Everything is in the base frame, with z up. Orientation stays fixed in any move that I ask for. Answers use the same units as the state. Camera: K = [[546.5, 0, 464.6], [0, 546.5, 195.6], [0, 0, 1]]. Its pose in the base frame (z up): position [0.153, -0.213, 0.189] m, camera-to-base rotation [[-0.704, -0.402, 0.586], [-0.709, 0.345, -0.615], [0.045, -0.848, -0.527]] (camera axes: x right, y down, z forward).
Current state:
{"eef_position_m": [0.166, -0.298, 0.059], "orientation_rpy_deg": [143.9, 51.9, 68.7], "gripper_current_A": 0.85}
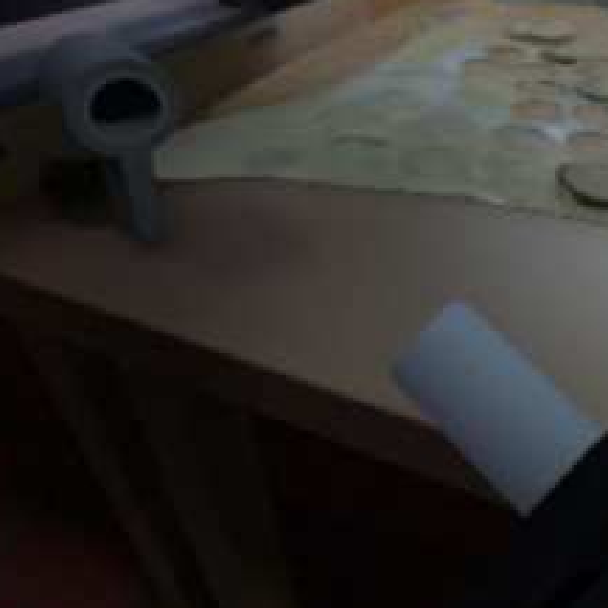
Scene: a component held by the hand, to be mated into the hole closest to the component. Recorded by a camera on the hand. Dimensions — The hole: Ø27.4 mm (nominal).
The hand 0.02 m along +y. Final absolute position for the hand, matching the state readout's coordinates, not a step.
[0.166, -0.278, 0.059]

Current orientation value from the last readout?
[143.9, 51.9, 68.7]
